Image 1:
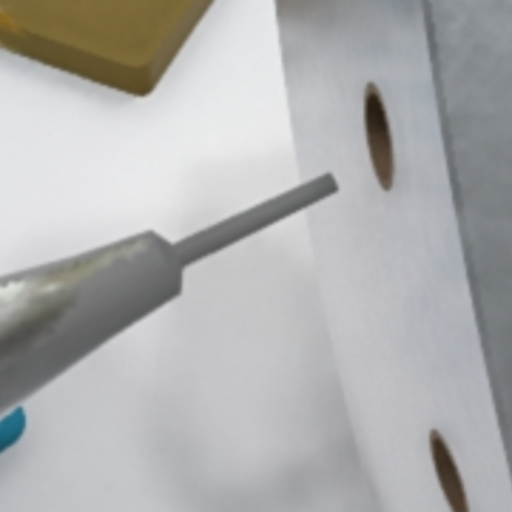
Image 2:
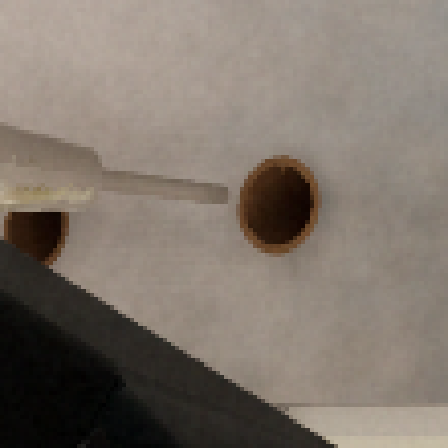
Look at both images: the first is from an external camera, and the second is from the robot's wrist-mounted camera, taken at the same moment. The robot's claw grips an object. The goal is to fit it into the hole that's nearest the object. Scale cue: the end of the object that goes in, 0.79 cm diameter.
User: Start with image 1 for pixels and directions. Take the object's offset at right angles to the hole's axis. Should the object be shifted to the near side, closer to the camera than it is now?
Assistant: Yes
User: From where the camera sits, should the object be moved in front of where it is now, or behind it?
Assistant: in front
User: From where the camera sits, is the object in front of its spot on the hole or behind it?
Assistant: behind
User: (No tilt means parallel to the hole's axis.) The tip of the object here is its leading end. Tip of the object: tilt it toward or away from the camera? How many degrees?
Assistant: Toward, 2°
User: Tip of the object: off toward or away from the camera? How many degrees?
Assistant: Away, 2°
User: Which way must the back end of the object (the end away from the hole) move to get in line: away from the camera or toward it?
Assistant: Away from the camera
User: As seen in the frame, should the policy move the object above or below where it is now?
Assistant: Above
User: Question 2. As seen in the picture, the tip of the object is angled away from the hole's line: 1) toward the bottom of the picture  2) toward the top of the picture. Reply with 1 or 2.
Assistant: 2
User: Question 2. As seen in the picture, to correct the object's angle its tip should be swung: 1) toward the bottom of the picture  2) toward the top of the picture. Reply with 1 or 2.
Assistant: 1
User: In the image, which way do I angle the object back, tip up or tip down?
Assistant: Tip down
